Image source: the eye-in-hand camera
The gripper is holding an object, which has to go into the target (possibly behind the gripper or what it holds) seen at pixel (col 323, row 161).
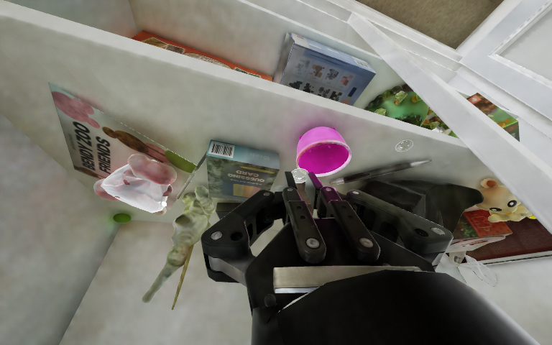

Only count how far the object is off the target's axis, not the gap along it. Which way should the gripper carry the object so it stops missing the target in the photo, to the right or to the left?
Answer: It should carry it to the right.
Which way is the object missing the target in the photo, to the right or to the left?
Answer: It's missing it to the left.
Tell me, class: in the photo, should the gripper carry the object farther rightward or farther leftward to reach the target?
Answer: It should carry it farther rightward.
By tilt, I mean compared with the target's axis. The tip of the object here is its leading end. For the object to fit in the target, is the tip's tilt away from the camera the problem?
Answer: Yes
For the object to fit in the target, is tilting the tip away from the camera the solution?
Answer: No
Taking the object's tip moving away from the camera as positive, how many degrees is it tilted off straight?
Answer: 7°
